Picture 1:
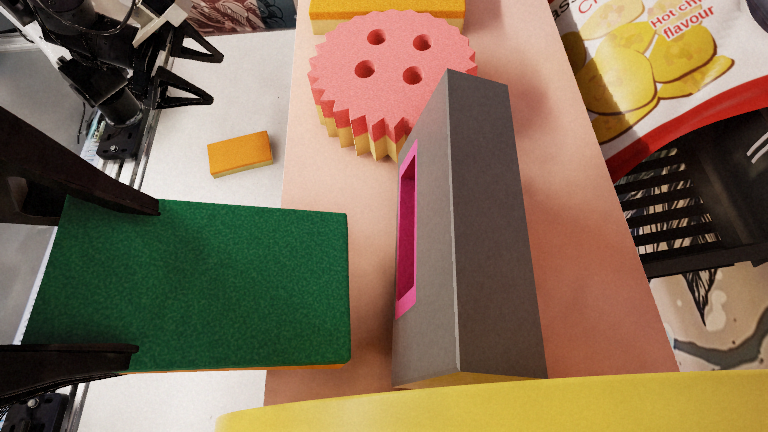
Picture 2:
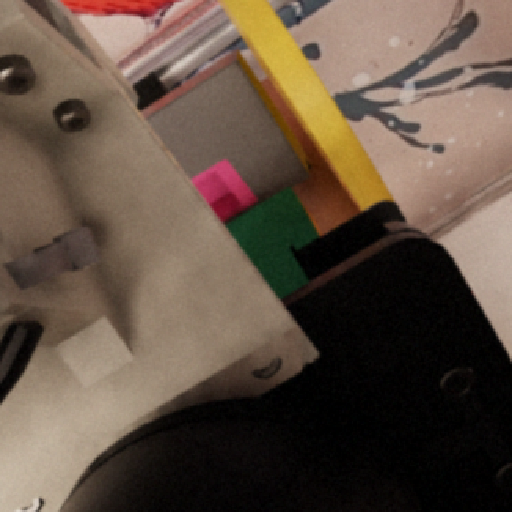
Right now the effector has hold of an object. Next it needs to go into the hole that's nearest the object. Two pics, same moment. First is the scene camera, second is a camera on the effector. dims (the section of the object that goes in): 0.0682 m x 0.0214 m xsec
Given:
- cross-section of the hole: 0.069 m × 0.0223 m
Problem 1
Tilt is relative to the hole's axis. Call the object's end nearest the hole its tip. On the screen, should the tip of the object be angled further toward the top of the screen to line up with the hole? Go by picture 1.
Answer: No
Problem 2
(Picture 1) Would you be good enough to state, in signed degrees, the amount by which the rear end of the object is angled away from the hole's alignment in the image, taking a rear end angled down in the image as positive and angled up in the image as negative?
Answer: +6°
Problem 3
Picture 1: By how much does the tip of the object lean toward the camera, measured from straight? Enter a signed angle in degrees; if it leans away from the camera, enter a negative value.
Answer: -4°
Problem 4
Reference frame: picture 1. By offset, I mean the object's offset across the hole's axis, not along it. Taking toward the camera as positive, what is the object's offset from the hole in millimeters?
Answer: -4 mm
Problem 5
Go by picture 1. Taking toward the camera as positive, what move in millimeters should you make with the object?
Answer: 4 mm
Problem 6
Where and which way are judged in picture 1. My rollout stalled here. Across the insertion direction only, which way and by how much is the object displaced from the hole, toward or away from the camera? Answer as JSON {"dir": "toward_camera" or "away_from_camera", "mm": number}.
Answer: {"dir": "away_from_camera", "mm": 4}
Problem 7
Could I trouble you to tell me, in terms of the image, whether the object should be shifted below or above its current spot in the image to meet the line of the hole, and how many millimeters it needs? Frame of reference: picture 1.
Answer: Above, 34 mm
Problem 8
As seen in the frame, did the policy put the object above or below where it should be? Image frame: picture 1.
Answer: Below
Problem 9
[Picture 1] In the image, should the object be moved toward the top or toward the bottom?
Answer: Top
